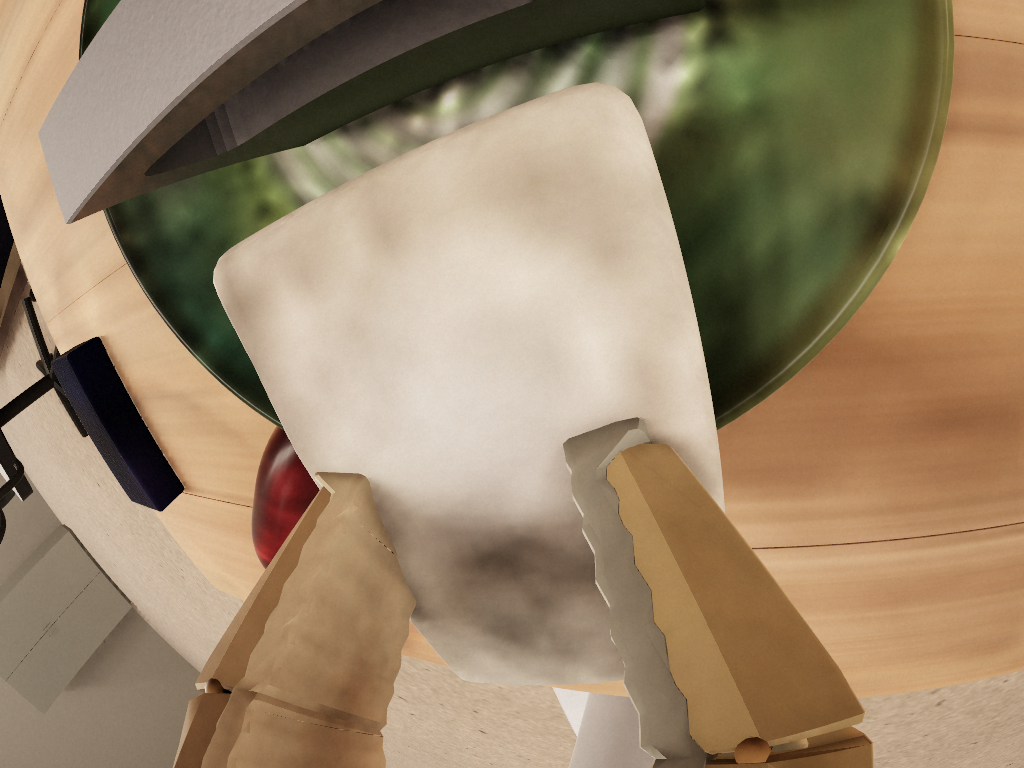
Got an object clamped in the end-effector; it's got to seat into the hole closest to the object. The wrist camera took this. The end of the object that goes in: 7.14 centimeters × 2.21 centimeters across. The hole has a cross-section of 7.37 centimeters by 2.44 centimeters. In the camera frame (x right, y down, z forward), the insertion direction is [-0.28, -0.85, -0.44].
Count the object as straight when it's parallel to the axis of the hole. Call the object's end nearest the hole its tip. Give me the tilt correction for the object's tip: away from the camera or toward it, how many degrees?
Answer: Toward the camera, 7°
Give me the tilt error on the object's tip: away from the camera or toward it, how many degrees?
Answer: Away from the camera, 7°
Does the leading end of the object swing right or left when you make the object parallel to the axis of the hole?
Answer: Right
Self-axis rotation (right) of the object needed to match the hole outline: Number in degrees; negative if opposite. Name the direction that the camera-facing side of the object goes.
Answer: -8
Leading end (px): [388, 165]
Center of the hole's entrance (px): [310, 77]
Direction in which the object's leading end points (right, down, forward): [-0.34, -0.88, -0.34]
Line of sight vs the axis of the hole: 75 degrees
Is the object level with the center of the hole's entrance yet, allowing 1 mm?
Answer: No
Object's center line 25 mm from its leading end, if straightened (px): [441, 315]
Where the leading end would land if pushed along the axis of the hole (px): [353, 60]
